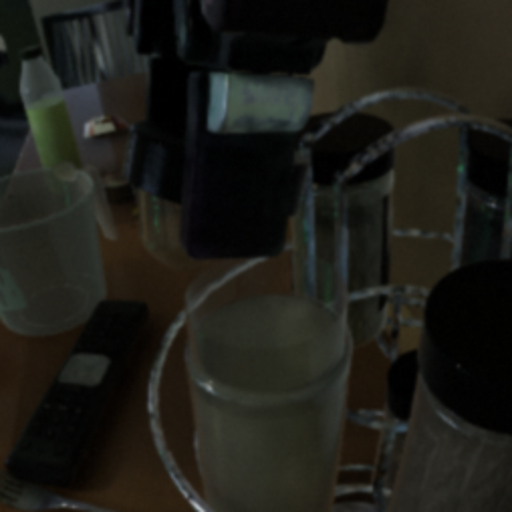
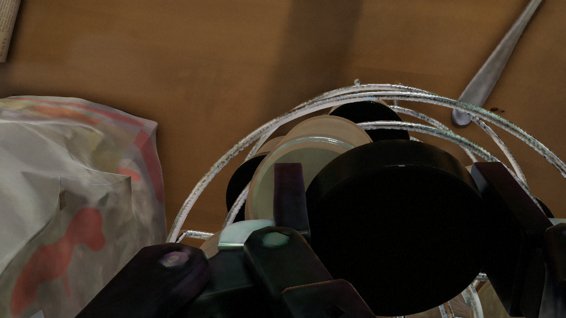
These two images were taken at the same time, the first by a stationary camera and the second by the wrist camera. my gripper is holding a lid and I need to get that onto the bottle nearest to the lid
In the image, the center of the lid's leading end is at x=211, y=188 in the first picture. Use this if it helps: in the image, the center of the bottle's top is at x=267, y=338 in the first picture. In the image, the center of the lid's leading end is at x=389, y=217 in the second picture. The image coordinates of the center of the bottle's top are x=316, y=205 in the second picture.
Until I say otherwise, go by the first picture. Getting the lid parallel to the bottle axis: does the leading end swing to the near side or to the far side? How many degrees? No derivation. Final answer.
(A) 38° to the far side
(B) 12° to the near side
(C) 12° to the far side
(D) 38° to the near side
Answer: C
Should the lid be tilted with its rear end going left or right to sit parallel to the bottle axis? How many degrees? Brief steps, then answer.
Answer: Leading end at x=211, y=188
10 mm back along its center line: x=219, y=149
If it were straight, that would be at x=205, y=151
The difference has a component of 13.6 px right
At about 4.08 px/mm, that's 13.6 / 4.08 = 3.3 mm
Its rear end leans asin(3.3 / 10) = 19° that way, so its leading end points left
Final answer: Left, 19°
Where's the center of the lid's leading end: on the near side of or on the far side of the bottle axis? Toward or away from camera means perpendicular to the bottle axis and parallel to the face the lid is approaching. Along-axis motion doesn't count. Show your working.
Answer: The first picture: leading end at x=211, y=188, bottle at x=267, y=338
The second picture: leading end at x=389, y=217, bottle at x=316, y=205
Let g be the gap along the axis, d the offset away from the first picture's camera, and s the offset to the right in the first picture
s ≈ -10.0 mm
In the first picture it looks 37.6 mm out along the axis: 0.76 g + 0.64 d + 0.03 s = 37.6
In the second picture it looks 18.5 mm across the axis (right is positive): 1.0 d - 0.01 s = 18.5
Solving: g = 34.4 mm, d = 18.4 mm
Final answer: Far side
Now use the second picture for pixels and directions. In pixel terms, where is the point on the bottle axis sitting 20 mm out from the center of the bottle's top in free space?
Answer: x=311, y=220
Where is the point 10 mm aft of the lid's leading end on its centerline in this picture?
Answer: x=395, y=241
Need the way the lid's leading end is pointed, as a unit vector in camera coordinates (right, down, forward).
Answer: [0.00, -0.51, 0.86]
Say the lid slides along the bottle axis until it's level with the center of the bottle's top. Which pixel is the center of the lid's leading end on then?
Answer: x=383, y=190
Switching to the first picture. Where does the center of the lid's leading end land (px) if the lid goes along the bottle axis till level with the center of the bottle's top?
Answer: x=226, y=299
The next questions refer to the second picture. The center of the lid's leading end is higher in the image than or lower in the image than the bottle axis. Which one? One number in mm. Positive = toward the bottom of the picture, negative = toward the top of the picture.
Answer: -4.9
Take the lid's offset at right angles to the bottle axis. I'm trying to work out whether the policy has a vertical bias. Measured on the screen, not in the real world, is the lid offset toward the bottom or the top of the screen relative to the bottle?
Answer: Top
